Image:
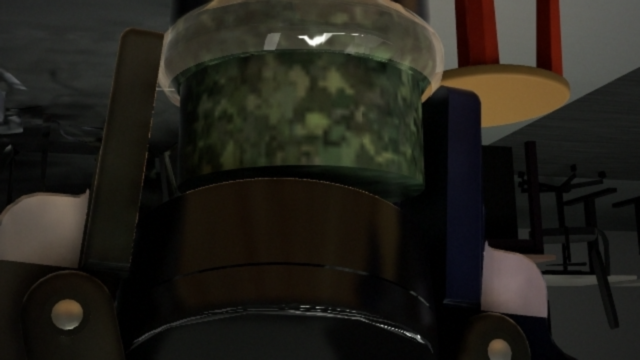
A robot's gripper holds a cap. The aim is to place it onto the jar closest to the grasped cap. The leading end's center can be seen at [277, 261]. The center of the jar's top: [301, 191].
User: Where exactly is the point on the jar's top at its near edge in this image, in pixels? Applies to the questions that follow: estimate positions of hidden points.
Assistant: [303, 164]
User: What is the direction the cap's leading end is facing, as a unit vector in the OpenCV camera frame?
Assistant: [-0.03, -0.83, 0.56]
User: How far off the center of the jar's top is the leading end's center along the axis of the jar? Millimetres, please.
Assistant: 11.7 mm
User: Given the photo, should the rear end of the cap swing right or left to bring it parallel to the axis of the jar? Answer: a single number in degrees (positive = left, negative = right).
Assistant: 0
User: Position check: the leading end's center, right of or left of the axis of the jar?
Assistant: left
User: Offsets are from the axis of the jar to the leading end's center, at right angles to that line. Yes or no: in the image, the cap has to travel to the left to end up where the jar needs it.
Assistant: No
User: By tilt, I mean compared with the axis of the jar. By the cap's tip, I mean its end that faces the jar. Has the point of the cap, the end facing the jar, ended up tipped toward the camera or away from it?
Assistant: Away from it
